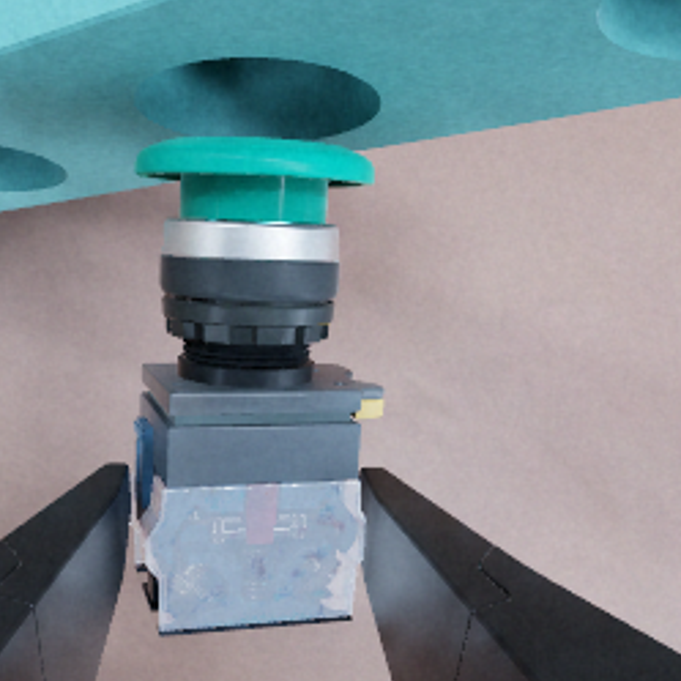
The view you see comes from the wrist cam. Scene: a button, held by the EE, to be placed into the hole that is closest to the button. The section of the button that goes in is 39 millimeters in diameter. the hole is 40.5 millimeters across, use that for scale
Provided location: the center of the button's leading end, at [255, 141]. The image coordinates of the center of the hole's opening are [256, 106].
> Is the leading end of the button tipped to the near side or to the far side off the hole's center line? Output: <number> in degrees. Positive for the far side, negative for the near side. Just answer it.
-12

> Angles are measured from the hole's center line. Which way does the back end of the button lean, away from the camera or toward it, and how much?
Away from the camera, 12 degrees.
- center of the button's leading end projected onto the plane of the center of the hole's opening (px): [256, 102]
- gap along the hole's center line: 6.3 mm
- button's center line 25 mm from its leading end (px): [248, 294]
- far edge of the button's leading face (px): [255, 149]
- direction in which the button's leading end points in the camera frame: [0.04, -0.98, -0.17]
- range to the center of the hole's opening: 15.1 cm
